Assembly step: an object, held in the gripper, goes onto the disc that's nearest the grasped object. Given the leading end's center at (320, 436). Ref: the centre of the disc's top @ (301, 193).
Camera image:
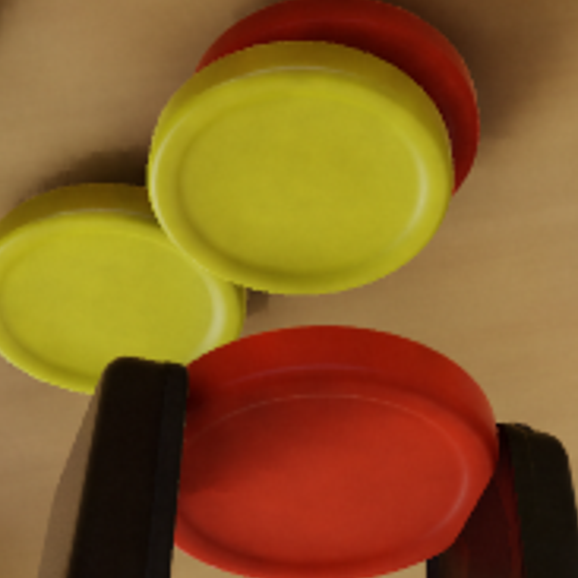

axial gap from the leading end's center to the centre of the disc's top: 26.7 mm
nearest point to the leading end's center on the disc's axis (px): (297, 397)
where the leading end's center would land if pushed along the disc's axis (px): (320, 231)
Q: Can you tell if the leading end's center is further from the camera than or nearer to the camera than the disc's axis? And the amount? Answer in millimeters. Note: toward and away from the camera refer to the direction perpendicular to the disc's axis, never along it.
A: further, 5.4 mm
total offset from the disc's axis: 5.8 mm
